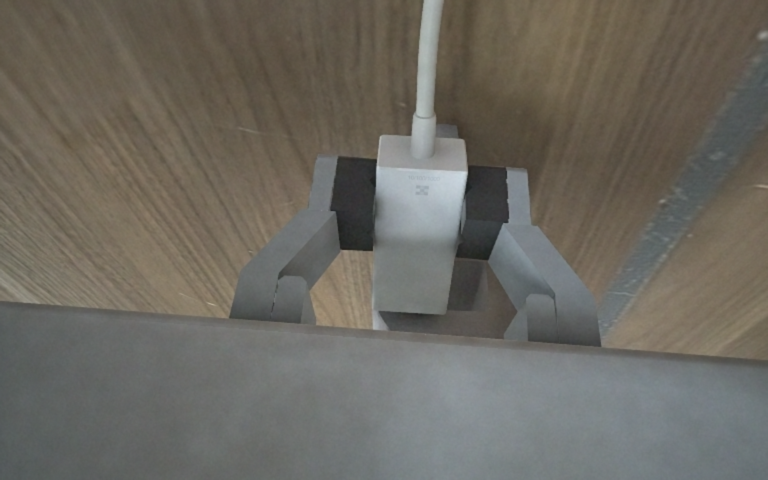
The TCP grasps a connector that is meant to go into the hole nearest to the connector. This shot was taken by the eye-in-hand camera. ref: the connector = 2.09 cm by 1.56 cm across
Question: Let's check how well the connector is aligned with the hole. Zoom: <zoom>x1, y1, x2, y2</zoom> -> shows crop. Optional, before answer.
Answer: <zoom>170, 0, 600, 430</zoom>
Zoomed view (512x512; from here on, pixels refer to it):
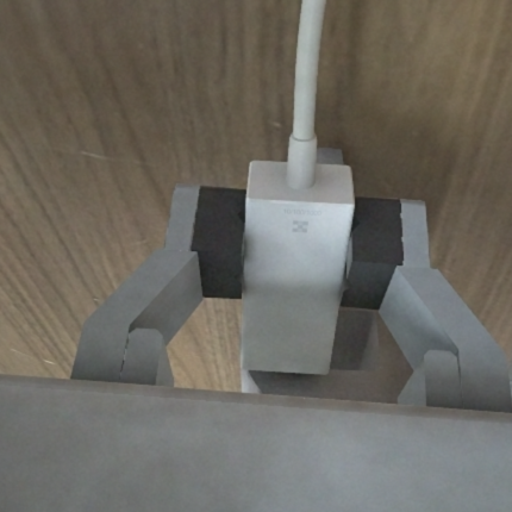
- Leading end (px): [285, 348]
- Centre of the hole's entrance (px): [333, 338]
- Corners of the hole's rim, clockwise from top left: [289, 308], [375, 311], [380, 371], [288, 368]
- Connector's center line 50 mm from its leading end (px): [298, 176]
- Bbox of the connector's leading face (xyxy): [240, 323, 328, 376]
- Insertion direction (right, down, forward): [0.00, 0.56, 0.83]
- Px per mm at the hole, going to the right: 4.0
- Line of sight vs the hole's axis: 30°
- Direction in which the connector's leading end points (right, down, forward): [-0.02, 0.73, 0.69]
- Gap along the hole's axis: 2.8 mm
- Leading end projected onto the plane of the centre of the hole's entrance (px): [284, 354]
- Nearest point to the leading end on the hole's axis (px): [334, 333]
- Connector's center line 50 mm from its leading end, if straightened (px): [295, 216]

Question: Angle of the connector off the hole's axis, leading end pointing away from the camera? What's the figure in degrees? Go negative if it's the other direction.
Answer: -13

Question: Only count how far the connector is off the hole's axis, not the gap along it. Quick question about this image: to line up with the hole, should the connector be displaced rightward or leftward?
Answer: It should be displaced rightward.

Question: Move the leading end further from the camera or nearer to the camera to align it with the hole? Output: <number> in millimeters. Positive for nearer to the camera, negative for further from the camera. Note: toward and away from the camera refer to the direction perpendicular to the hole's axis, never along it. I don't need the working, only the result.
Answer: -6.5

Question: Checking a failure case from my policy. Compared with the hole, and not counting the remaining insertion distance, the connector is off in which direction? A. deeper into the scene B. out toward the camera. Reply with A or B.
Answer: B
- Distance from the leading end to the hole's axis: 13.3 mm
